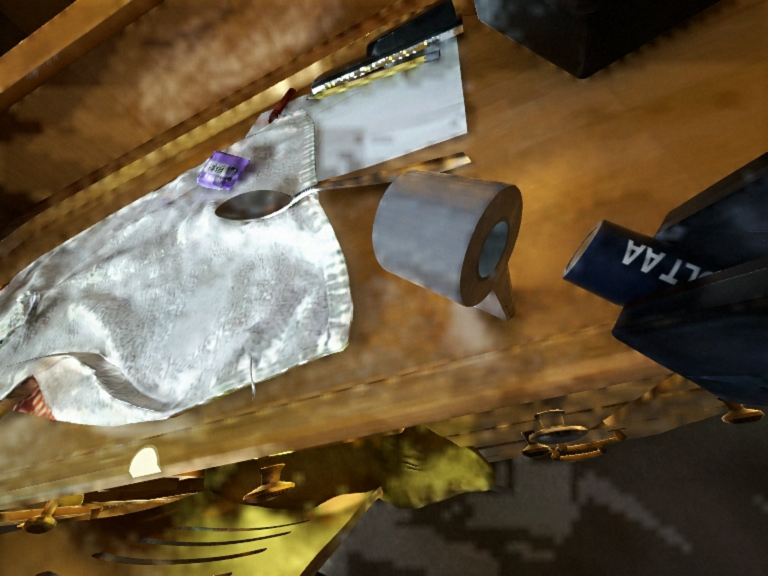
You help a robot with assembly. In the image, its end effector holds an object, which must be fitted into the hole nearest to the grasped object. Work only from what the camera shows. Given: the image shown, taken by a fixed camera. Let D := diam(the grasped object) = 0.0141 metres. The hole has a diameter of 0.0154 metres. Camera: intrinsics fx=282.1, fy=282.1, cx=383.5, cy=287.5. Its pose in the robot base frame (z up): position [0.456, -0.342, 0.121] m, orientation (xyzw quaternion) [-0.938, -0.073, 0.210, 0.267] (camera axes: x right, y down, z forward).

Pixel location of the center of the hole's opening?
(493, 250)
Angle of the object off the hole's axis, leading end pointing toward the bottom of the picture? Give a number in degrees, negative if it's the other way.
-10
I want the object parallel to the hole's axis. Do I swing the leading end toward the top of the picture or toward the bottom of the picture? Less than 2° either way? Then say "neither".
Down
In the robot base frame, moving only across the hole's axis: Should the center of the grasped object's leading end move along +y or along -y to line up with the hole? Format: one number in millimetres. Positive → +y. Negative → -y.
-1.8
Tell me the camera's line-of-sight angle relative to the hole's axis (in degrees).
71°
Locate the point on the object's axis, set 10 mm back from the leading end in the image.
(631, 271)
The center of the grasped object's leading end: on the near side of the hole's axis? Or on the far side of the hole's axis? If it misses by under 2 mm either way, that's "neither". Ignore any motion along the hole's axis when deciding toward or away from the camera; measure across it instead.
Near side
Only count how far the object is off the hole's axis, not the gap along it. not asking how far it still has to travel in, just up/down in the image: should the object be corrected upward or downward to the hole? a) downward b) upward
a
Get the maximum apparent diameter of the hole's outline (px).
59 px
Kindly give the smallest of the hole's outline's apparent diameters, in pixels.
20 px
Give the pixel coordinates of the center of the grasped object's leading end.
(579, 249)
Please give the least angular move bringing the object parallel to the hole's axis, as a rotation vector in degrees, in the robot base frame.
[-7, -15, 0]
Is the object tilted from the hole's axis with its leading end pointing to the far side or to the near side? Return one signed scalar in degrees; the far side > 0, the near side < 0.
-13
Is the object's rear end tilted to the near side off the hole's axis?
No
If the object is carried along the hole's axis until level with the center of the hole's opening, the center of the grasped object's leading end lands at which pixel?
(496, 227)
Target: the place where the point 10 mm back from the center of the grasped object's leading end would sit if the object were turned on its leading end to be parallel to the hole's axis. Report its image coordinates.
(638, 264)
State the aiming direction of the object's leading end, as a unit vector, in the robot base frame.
[-0.88, 0.39, 0.28]
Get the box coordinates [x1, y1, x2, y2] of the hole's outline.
[478, 221, 507, 277]
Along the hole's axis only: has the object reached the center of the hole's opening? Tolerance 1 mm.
No
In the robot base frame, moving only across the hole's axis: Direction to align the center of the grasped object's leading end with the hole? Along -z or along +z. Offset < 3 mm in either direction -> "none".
-z
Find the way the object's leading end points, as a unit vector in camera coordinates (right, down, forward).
[-0.79, -0.50, 0.35]
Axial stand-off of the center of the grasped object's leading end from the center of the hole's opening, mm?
18.6 mm
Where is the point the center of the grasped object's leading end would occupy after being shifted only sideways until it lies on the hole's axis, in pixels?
(570, 273)
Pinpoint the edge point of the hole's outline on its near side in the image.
(482, 248)
